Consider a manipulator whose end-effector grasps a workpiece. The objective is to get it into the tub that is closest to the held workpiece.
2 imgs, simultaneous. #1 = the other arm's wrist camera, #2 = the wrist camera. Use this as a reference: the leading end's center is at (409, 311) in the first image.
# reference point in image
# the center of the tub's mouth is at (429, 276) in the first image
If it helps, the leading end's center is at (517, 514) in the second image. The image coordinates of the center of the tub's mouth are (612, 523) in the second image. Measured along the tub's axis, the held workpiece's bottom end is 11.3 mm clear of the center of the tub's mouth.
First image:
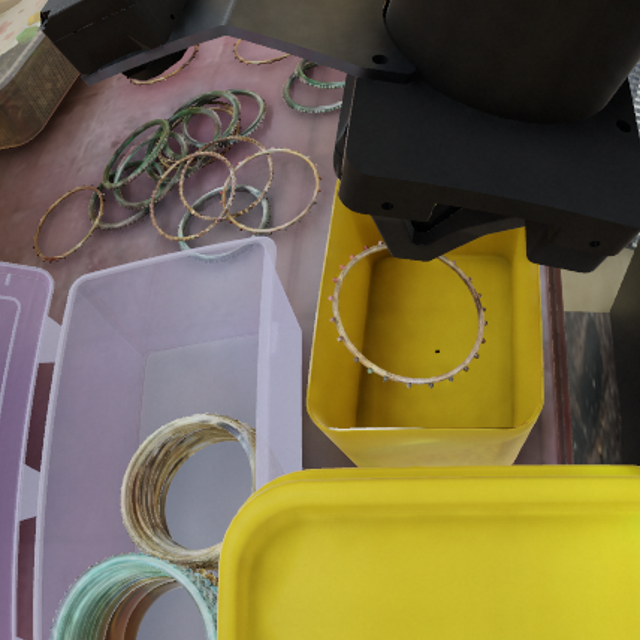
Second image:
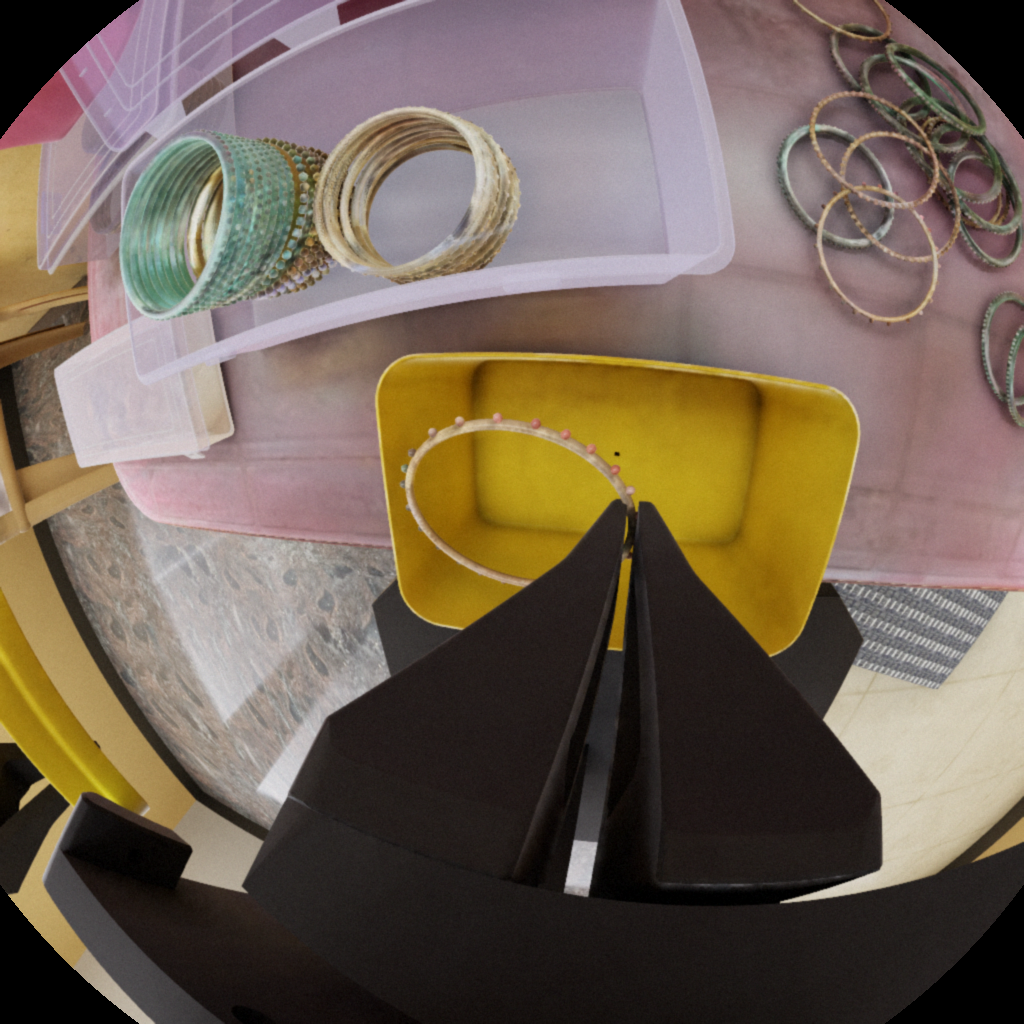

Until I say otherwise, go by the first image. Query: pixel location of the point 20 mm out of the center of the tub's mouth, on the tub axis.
(426, 246)
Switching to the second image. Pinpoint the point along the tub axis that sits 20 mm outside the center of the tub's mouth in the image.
(610, 563)
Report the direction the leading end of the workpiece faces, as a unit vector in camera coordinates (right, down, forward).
[0.25, -0.72, 0.64]
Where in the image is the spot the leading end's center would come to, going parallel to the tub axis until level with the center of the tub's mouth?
(527, 496)
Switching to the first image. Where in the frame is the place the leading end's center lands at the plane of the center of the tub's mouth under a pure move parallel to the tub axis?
(412, 327)
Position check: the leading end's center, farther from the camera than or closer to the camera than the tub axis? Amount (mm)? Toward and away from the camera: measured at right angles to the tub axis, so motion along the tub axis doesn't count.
Closer, 21 mm
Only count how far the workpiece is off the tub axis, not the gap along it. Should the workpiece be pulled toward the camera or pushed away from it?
pushed
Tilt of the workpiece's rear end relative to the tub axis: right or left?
Right
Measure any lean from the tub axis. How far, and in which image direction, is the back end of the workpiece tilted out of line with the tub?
23.0° to the right
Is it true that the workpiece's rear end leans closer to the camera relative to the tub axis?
Yes
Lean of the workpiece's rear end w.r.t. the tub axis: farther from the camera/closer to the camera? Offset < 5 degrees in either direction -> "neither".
Closer
